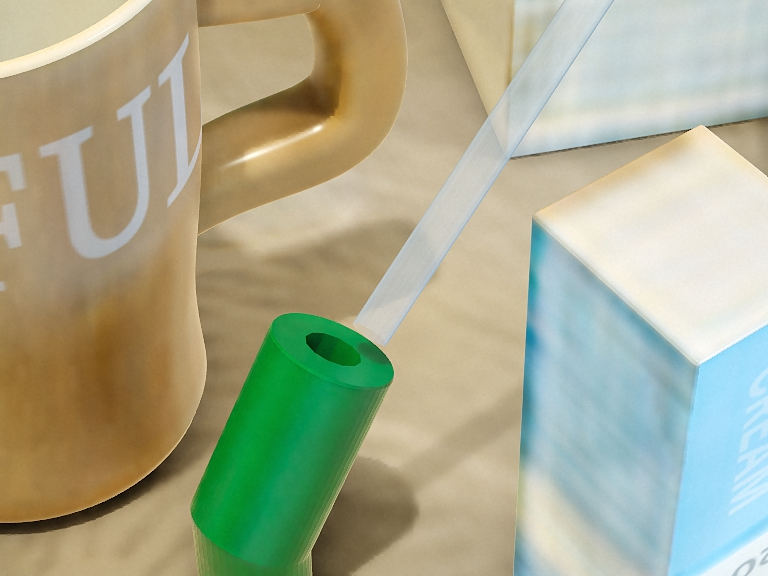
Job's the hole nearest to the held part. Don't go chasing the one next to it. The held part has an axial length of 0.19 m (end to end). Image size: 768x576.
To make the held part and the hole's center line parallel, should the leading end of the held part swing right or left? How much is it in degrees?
Right, 8 degrees
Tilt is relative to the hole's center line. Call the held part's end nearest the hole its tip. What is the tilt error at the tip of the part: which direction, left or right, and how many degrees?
Left, 8°
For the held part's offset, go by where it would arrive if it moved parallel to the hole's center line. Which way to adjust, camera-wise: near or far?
Near.
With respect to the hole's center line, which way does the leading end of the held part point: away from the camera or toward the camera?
Toward
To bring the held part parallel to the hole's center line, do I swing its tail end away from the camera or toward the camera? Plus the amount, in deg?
Toward, 11 degrees
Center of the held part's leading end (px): (369, 334)
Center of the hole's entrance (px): (333, 349)
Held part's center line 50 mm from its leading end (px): (509, 121)
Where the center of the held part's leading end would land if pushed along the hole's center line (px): (360, 354)
